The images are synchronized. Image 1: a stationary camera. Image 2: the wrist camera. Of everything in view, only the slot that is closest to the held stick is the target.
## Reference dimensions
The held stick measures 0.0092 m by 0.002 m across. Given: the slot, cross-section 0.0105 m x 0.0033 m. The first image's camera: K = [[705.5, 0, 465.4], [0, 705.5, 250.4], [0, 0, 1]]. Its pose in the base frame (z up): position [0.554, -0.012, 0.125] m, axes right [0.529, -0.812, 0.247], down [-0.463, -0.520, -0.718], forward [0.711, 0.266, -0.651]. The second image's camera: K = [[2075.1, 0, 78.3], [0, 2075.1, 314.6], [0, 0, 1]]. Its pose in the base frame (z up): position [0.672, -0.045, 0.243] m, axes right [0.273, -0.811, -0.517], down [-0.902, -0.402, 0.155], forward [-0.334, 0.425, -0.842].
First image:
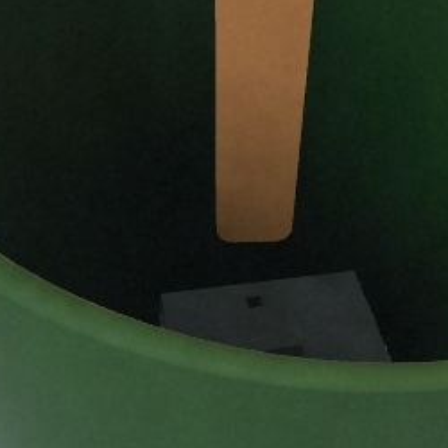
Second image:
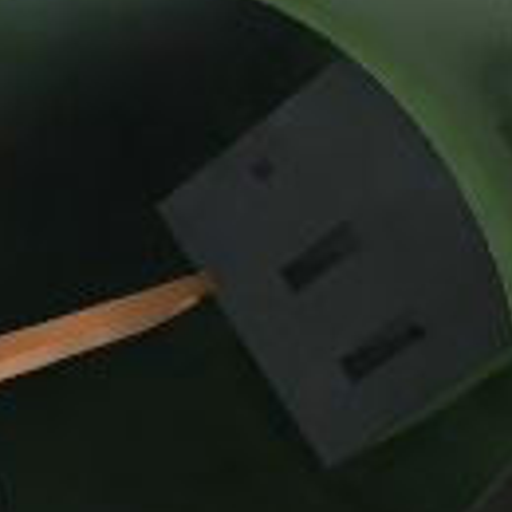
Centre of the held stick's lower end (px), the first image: (253, 236)
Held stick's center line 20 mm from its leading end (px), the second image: (81, 332)
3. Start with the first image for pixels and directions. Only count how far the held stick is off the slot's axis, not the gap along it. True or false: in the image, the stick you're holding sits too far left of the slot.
True
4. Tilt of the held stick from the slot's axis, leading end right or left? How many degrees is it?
1° right
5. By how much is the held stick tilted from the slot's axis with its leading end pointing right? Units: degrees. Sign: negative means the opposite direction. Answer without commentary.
1
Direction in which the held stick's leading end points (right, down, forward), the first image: [-0.23, 0.71, 0.66]
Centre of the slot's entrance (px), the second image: (320, 257)
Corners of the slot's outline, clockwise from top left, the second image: (278, 270), (347, 218), (364, 243), (294, 295)
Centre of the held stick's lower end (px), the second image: (184, 297)
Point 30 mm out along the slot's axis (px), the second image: (193, 297)
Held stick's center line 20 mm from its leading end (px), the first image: (260, 106)
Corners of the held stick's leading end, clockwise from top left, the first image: (217, 232), (288, 230), (290, 240), (217, 242)
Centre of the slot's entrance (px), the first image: (270, 358)
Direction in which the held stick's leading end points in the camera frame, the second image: [0.53, -0.17, 0.83]
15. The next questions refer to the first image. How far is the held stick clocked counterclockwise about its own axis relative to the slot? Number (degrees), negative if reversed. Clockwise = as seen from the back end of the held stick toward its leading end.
-7
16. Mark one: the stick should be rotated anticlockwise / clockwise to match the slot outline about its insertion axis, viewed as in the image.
anticlockwise
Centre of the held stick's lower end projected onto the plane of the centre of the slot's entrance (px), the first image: (245, 355)
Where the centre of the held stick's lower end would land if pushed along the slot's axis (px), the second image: (291, 264)
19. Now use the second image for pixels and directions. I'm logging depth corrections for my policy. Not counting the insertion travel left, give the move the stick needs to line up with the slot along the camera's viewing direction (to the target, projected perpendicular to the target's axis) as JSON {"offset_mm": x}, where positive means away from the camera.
{"offset_mm": -3.7}
